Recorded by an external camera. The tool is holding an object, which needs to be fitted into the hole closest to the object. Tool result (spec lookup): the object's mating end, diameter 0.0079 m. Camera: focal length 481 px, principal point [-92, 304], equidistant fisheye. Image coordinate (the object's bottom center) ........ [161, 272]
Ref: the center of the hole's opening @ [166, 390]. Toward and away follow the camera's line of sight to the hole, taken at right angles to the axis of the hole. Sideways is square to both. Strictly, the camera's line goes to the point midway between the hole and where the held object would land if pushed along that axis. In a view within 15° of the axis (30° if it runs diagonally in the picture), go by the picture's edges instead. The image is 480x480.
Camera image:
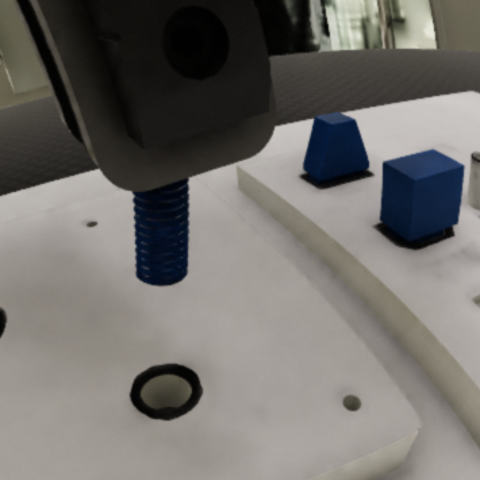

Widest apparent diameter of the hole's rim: 52 px
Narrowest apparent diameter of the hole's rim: 38 px
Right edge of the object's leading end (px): [187, 271]
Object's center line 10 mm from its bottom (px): [161, 209]
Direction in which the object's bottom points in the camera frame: [0.26, 0.82, 0.51]
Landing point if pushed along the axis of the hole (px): [169, 374]
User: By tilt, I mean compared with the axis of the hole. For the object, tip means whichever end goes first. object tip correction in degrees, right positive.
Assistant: 7
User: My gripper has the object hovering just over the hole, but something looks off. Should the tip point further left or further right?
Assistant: Further right.
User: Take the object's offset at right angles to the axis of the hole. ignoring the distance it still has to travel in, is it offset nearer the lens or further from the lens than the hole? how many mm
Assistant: further from the lens, 3.5 mm
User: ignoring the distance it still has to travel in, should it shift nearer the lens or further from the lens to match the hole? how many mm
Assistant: nearer the lens, 3.5 mm
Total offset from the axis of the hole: 3.6 mm
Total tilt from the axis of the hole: 7°
